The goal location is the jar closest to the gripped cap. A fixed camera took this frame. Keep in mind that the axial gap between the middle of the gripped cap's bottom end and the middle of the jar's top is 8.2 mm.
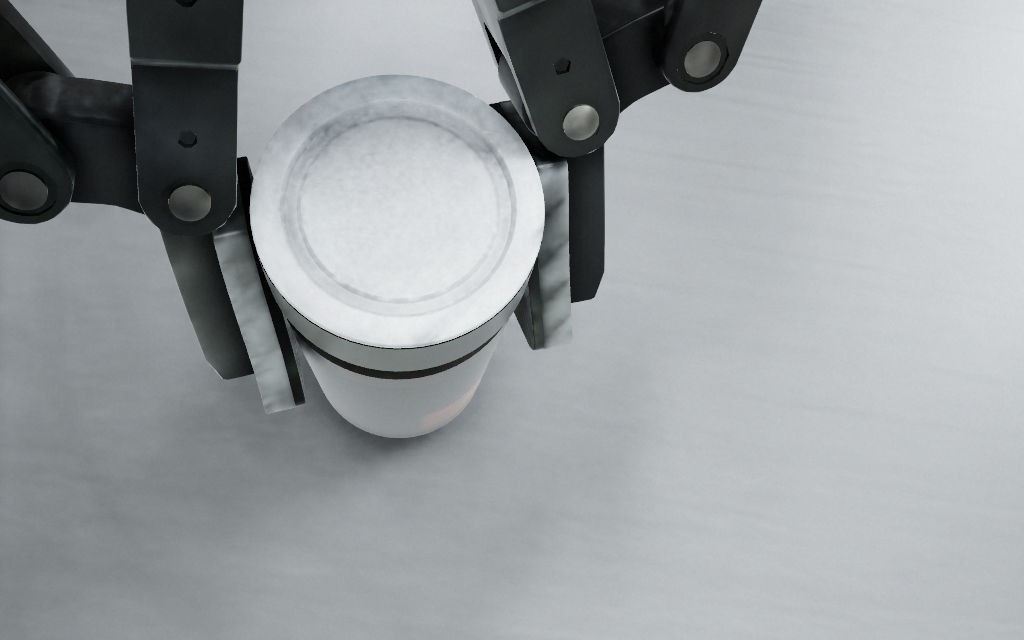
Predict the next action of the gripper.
Swing the gripped cap's rear end 5° toward the viewer, pivoting on its leading end. Then guide it straight on.
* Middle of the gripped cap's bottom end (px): (399, 239)
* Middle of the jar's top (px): (397, 252)
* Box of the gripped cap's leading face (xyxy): [260, 117, 533, 371]
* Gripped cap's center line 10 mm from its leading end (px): (399, 212)
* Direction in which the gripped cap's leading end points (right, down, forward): [-0.11, 0.29, 0.95]
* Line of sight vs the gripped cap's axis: 22°
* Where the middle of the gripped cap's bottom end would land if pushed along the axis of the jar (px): (399, 254)
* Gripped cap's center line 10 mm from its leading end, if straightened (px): (398, 218)
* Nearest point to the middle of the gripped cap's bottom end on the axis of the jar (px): (397, 236)
